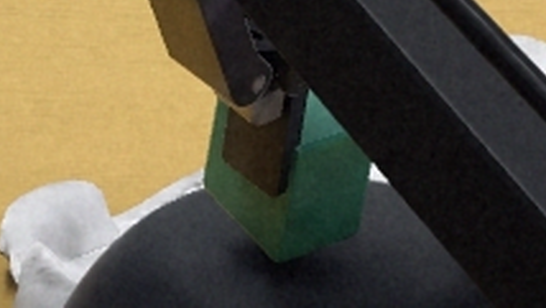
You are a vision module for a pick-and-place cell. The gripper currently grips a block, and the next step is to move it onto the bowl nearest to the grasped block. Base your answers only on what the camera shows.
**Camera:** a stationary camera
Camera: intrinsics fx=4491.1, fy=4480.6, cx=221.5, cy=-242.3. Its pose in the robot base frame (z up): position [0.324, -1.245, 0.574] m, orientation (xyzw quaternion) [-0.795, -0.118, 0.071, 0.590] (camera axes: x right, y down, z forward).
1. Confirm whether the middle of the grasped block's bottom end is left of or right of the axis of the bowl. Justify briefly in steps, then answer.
Bottom at (279, 211), bowl at (320, 235)
Gap along the axis ≈ 12.7 mm
Pushed straight on, it lands at (277, 253)
Its miss has a component of 41.9 px left
Scale that way ≈ 3.58 px/mm
Offset = 41.9 / 3.58 = 11.7 mm
Final answer: left
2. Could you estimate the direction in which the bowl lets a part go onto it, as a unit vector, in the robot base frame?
[0.00, 0.00, -1.00]
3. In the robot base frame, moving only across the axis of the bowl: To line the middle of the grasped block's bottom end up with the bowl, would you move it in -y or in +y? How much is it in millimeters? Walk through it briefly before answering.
Move right ≈ 11.7 mm, along [0.97, 0.24, 0.00]
Move away from the camera ≈ 14.3 mm, along [-0.24, 0.97, 0.00]
y: 11.7 × 0.24 + 14.3 × 0.97 = 16.7 mm
Final answer: 16.7 mm +y
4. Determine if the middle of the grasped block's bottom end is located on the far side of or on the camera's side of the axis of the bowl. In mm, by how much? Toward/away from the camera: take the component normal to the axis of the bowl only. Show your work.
Bottom at (279, 211), bowl at (320, 235)
Gap along the axis ≈ 12.7 mm
Pushed straight on, it lands at (277, 253)
Its miss has a component of 20.3 px towards the camera
Scale that way ≈ 1.42 px/mm
Offset = 20.3 / 1.42 = 14.3 mm
Final answer: 14.3 mm to the camera's side
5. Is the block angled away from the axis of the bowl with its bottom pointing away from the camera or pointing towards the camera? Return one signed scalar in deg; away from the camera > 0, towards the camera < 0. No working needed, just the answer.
18
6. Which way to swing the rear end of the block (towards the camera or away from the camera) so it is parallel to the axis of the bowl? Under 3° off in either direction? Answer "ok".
away
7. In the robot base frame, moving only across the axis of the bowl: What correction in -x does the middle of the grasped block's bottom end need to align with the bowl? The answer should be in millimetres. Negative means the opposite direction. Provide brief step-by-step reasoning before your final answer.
Move right ≈ 11.7 mm, along [0.97, 0.24, 0.00]
Move away from the camera ≈ 14.3 mm, along [-0.24, 0.97, 0.00]
x: 11.7 × 0.97 + 14.3 × -0.24 = 7.9 mm
Final answer: -7.9
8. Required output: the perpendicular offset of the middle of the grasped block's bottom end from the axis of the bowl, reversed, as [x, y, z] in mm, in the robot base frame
[7.9, 16.8, 0.0]
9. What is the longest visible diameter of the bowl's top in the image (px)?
327
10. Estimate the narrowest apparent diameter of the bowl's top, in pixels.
129
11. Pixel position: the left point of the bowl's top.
(156, 229)
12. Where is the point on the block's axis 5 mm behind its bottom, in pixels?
(281, 197)
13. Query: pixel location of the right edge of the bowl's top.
(484, 240)
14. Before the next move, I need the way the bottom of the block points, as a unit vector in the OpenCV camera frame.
[-0.14, 0.81, 0.57]
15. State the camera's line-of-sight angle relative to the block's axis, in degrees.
50
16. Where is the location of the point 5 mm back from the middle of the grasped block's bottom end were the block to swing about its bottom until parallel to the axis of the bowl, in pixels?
(279, 194)
